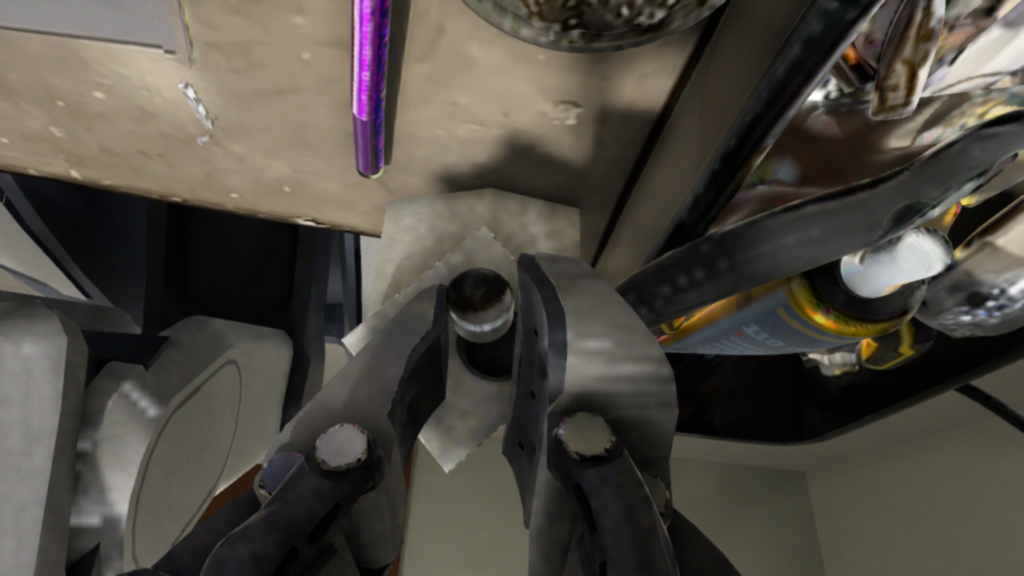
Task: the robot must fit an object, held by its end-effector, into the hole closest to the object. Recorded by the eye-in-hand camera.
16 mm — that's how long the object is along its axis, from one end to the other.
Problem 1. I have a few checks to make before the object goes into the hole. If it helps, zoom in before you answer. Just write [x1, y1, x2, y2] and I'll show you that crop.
[410, 210, 600, 400]
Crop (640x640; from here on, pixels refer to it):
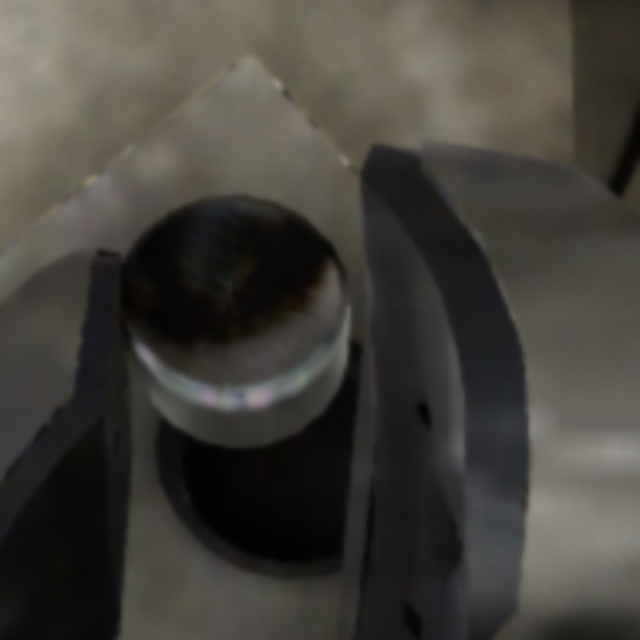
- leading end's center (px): [241, 353]
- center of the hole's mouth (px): [293, 450]
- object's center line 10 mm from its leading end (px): [238, 317]

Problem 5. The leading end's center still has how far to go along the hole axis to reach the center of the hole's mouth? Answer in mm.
Can't tell exactly from nearly end-on: roughly 8 to 24 mm. A side view would help.
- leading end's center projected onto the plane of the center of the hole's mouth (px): [251, 391]

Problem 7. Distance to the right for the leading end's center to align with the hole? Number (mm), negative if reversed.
3.3

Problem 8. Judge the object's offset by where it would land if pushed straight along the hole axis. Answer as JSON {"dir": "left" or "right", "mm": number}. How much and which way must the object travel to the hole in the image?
{"dir": "right", "mm": 3.3}

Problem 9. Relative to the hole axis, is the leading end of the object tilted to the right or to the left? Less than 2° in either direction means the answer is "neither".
neither

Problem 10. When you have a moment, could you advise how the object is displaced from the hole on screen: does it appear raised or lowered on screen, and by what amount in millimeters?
Raised, 4.6 mm

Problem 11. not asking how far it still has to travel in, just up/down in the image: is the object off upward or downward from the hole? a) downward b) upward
b
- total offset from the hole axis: 5.7 mm
